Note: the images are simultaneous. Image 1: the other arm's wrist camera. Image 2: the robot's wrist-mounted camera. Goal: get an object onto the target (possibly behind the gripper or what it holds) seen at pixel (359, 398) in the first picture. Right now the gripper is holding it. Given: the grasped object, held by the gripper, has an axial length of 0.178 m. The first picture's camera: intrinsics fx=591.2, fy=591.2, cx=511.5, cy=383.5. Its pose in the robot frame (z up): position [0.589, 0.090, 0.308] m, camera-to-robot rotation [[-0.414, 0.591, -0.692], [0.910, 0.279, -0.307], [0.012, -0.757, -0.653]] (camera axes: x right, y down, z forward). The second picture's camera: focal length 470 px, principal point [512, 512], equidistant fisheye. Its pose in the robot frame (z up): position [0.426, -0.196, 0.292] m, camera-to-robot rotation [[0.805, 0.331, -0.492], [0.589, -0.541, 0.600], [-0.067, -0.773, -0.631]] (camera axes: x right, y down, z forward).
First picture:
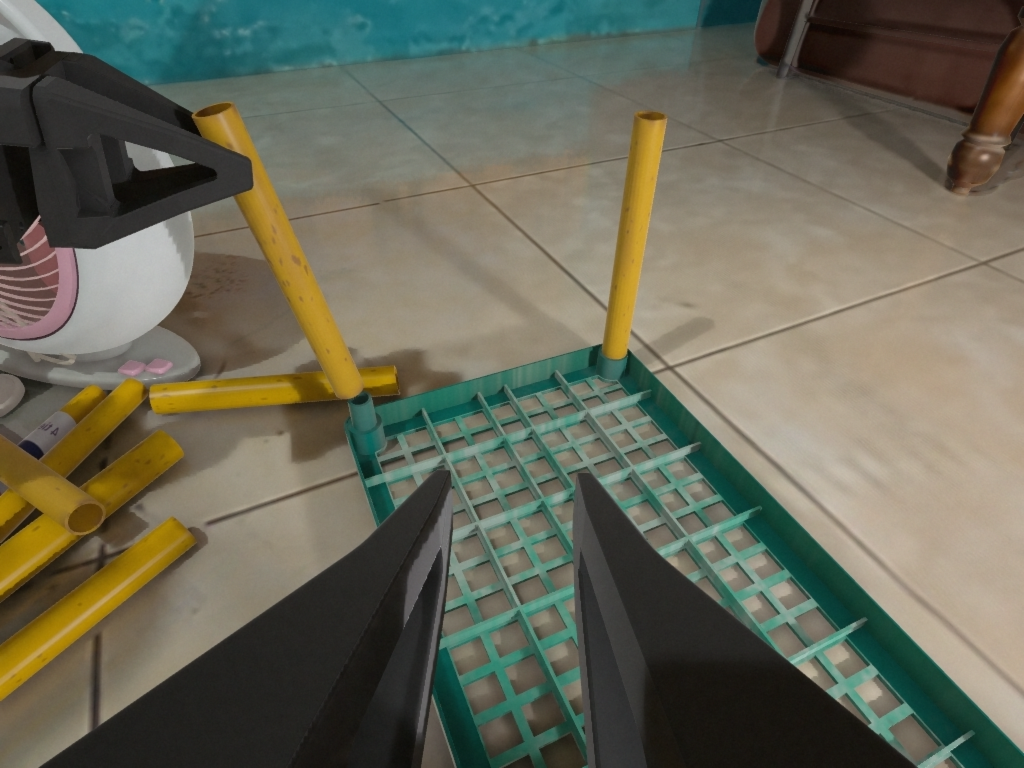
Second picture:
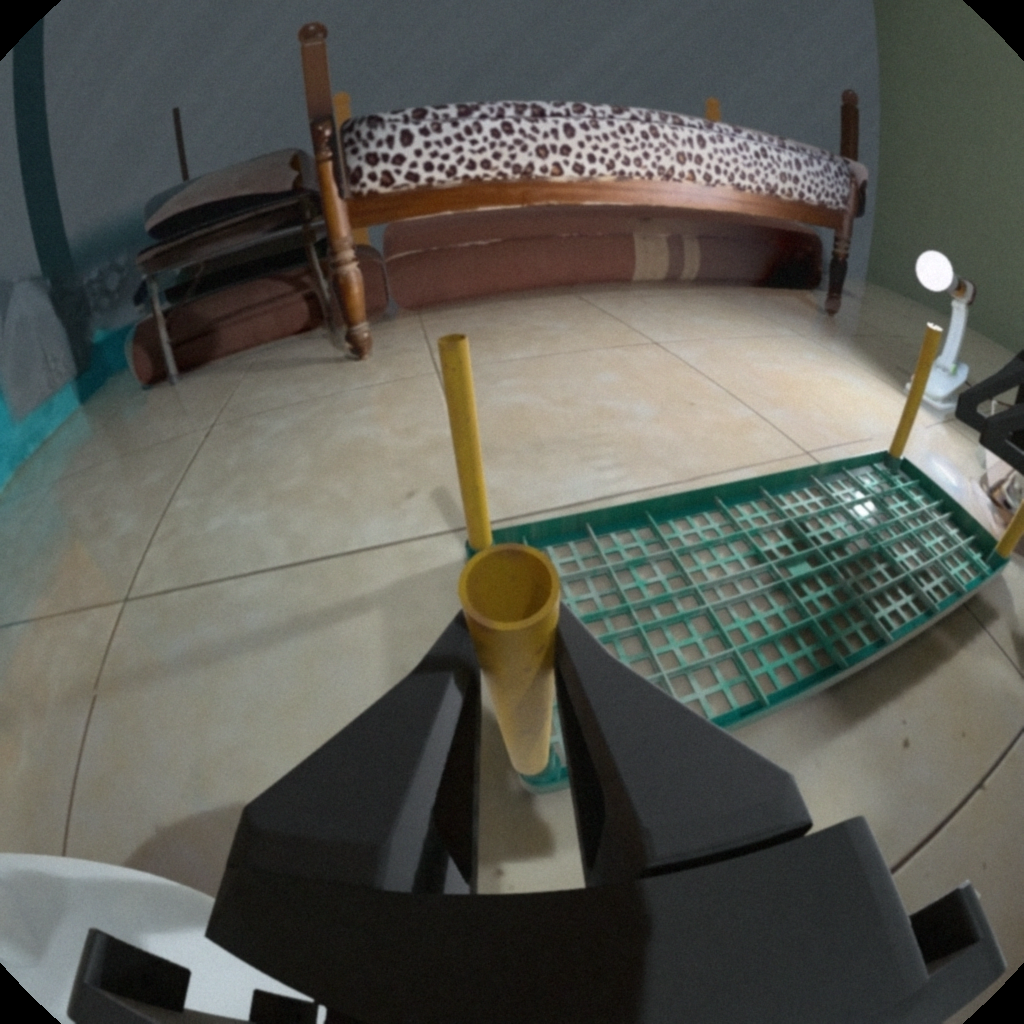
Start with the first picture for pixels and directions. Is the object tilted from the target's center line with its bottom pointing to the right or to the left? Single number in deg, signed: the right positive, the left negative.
10
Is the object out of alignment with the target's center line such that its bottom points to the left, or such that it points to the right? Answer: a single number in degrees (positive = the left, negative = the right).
-10
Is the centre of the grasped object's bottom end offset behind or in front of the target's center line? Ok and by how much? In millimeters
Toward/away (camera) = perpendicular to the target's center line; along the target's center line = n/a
6 mm behind
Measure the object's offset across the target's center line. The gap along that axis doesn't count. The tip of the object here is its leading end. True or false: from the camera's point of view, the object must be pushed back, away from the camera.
False
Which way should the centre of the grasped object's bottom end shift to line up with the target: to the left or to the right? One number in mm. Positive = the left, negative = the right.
-5
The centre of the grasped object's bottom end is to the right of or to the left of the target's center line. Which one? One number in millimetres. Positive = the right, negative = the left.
-5
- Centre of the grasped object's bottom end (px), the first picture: [349, 388]
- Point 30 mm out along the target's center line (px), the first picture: [351, 363]
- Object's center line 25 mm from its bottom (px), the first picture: [335, 360]
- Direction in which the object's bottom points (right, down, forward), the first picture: [0.16, 0.72, 0.68]
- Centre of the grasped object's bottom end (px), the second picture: [529, 757]
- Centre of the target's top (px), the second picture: [540, 751]
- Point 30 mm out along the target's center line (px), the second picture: [539, 729]
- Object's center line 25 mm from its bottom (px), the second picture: [528, 748]
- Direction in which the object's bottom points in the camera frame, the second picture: [0.06, 0.65, 0.76]
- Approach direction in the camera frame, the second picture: [0.07, 0.77, 0.63]
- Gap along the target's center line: 5 mm
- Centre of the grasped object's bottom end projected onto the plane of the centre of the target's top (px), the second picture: [529, 760]
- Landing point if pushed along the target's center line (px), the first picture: [350, 394]
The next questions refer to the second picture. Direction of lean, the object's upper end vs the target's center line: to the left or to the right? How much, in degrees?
0 deg
